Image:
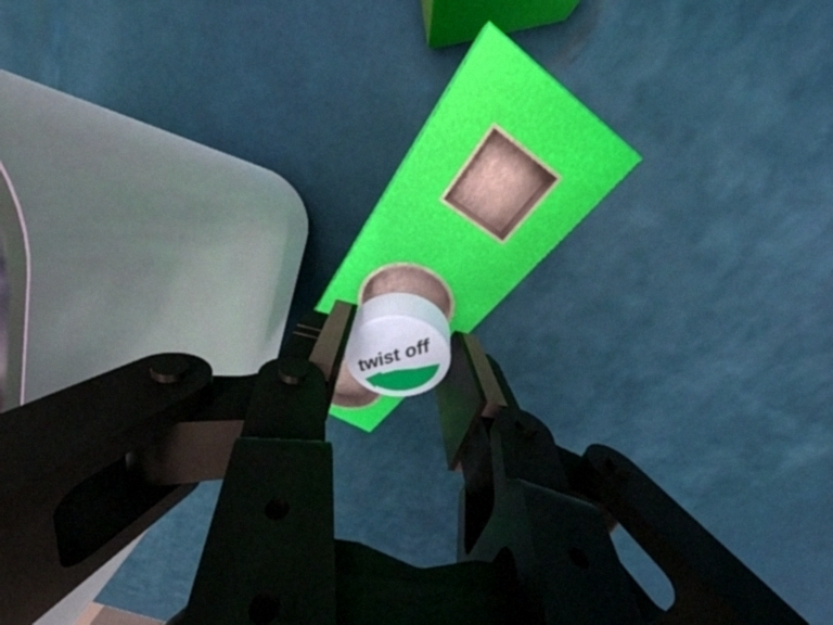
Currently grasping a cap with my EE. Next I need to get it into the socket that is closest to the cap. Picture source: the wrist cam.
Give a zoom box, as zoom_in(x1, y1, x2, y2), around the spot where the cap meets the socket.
zoom_in(280, 200, 490, 410)
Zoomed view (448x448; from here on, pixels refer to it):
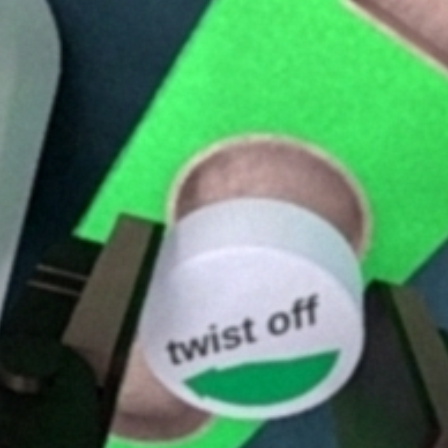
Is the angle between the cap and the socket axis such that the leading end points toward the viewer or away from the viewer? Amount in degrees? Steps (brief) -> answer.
Leading end at [255, 289]
10 mm back along its center line: [252, 331]
If it were straight, that would be at [246, 333]
The difference has a component of 2.3 px toward the viewer
At about 5.12 px/mm, that's 2.3 / 5.12 = 0.4 mm
Its rear end leans asin(0.4 / 10) = 2° that way, so its leading end points away from the viewer
Answer: 2° away
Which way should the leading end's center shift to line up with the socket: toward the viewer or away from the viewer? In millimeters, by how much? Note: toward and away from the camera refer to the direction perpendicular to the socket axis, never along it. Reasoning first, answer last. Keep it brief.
Leading end at [255, 289], socket at [268, 226]
Gap along the axis ≈ 22.6 mm
Pushed straight in, it lands at [270, 209]
Its miss has a component of 16.6 px toward the viewer
Scale that way ≈ 4.58 px/mm
Offset = 16.6 / 4.58 = 3.6 mm
Answer: 3.6 mm away
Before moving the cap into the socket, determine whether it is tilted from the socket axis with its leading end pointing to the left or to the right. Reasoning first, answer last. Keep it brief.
Leading end at [255, 289]
10 mm back along its center line: [252, 331]
If it were straight, that would be at [246, 333]
The difference has a component of 5.2 px to the right
At about 6.96 px/mm, that's 5.2 / 6.96 = 0.7 mm
Its rear end leans asin(0.7 / 10) = 4° that way, so its leading end points to the left
Answer: left
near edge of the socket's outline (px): [284, 143]
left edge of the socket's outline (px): [174, 207]
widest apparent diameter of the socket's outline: 190 px
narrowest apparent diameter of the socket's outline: 155 px
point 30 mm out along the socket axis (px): [245, 338]
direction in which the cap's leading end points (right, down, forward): [0.00, -0.55, 0.83]
